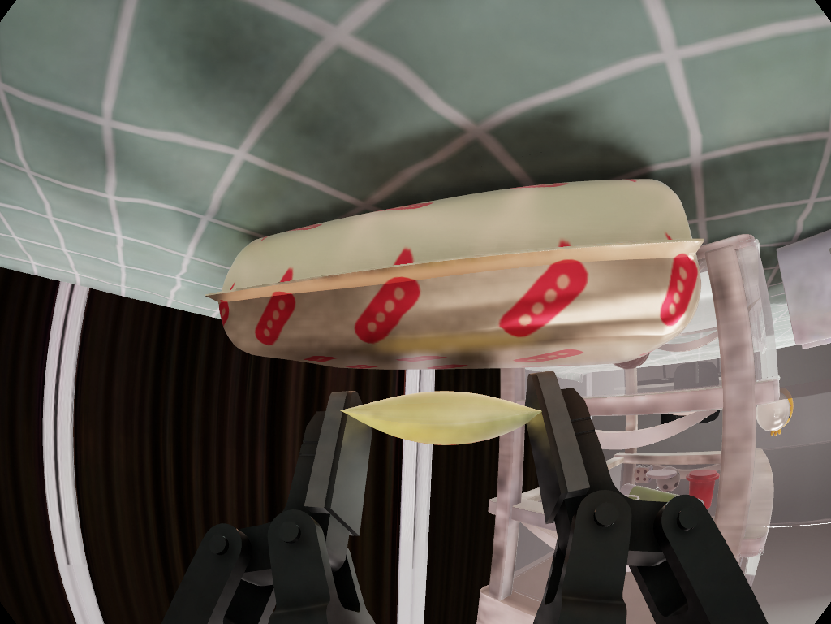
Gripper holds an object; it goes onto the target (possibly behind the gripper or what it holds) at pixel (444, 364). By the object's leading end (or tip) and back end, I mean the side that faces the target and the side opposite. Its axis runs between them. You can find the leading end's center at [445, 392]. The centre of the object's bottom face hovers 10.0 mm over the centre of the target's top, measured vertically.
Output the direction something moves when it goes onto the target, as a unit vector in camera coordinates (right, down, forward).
[0.03, -0.97, 0.24]
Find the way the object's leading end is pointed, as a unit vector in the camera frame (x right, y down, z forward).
[0.04, -0.93, 0.37]
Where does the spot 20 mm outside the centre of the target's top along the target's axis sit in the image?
[443, 422]
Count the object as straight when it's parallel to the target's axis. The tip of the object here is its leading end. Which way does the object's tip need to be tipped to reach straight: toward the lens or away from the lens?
Toward the lens, by 8°.
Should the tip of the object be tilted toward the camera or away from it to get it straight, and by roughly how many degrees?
Toward the camera, 8°
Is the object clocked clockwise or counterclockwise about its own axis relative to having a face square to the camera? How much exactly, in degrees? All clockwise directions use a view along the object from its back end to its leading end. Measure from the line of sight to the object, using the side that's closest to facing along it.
6 degrees counterclockwise
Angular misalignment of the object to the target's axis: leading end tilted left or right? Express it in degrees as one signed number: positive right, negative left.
0
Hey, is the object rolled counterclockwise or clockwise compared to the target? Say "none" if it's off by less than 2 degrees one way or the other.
Clockwise
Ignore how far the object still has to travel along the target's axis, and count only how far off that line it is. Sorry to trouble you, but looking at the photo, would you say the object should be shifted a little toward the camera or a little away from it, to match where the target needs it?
away
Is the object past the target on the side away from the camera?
No
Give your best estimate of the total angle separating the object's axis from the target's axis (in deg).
8
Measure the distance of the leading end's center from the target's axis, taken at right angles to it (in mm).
19.1
